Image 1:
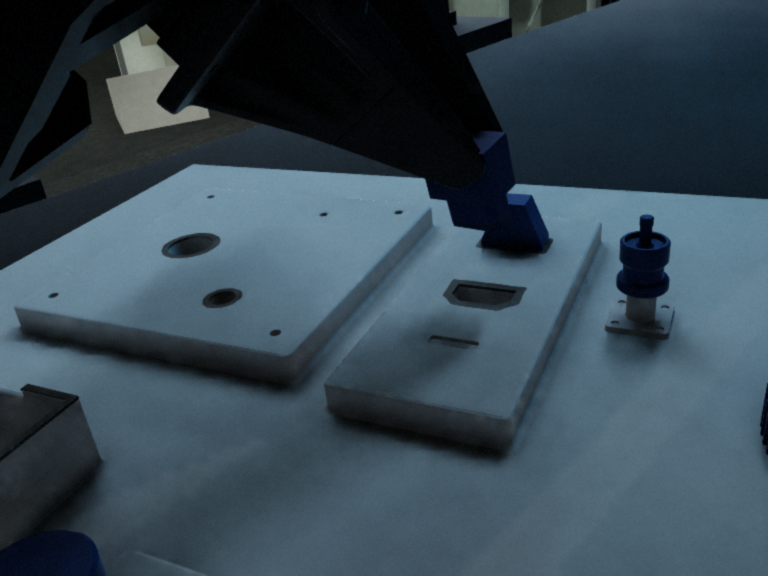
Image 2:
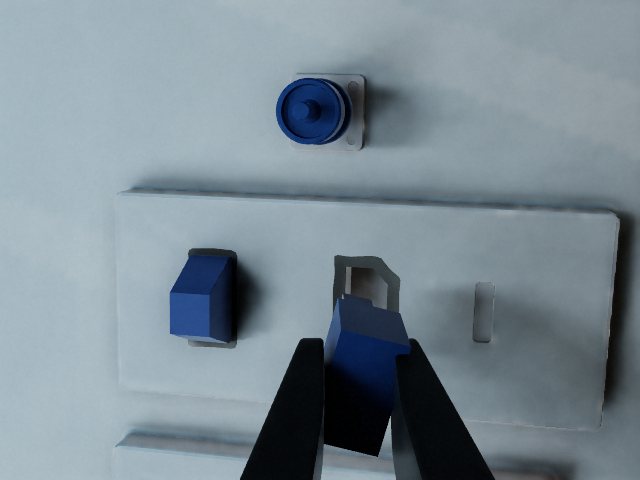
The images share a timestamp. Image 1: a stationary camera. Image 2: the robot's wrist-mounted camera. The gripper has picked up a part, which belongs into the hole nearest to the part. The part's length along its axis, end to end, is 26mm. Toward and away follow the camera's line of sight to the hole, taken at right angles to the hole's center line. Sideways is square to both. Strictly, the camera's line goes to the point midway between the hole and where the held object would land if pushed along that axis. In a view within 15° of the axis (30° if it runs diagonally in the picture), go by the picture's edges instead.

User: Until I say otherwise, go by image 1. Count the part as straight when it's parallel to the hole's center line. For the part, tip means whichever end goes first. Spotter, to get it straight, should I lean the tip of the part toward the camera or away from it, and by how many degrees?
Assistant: Toward the camera, 7°
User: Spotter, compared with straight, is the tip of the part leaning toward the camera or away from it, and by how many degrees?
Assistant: Away from the camera, 7°
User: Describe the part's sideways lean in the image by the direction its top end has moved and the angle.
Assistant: Left, 8°
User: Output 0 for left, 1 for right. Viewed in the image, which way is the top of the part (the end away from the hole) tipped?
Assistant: 0
